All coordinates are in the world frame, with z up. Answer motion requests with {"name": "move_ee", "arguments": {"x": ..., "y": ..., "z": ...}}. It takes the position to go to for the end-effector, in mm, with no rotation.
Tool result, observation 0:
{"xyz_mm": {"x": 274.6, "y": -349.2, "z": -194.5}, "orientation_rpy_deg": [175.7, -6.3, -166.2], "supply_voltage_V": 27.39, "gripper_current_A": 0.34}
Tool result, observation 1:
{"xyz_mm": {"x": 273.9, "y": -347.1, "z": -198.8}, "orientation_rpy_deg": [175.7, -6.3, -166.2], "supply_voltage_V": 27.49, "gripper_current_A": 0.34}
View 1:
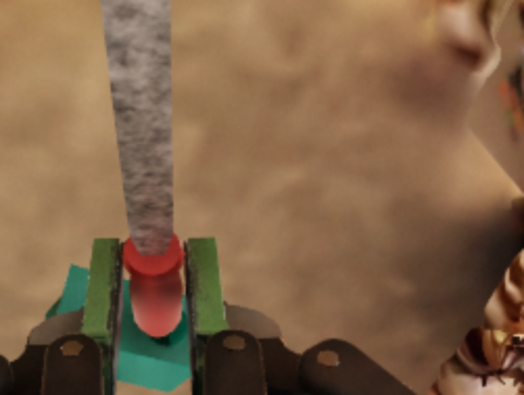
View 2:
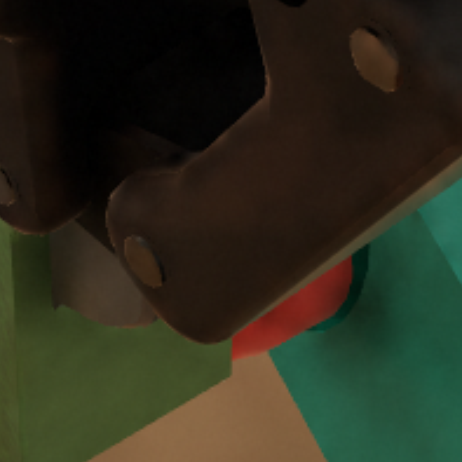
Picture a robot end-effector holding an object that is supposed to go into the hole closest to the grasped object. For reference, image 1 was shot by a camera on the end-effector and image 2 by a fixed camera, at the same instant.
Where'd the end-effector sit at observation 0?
{"x": 274.6, "y": -349.2, "z": -194.5}
